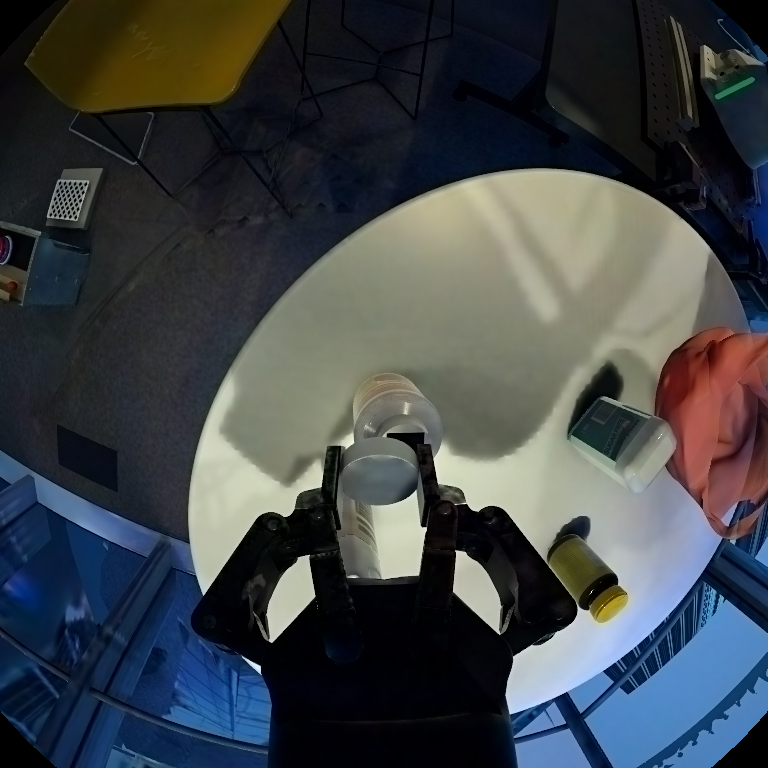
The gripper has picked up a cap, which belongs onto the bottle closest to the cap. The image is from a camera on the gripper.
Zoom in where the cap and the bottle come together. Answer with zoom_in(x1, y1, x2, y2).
zoom_in(280, 350, 490, 560)
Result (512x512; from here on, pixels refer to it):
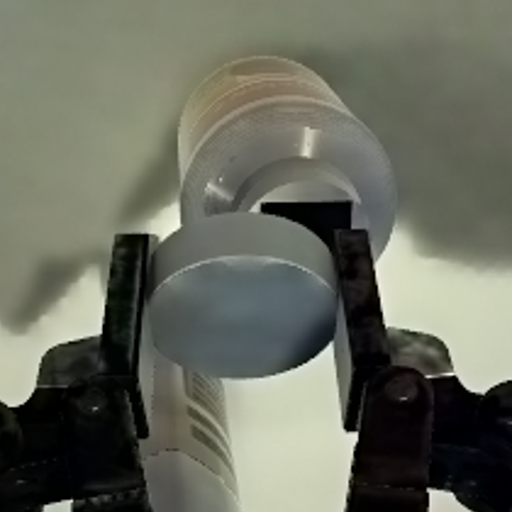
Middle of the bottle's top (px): [305, 245]
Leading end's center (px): [241, 279]
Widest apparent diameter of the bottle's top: 137 px
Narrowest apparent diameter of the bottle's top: 121 px
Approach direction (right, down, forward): [-0.10, -0.21, 0.97]
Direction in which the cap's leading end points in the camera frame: [-0.04, -0.57, 0.82]
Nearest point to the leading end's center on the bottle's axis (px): [316, 273]
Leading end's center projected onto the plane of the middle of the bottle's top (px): [235, 250]
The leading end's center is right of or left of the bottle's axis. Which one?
Left
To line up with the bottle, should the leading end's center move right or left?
Right
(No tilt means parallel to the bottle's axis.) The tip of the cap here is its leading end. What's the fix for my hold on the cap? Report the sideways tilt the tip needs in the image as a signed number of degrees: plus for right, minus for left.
-9°
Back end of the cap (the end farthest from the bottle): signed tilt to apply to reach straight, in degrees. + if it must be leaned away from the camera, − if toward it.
-22°
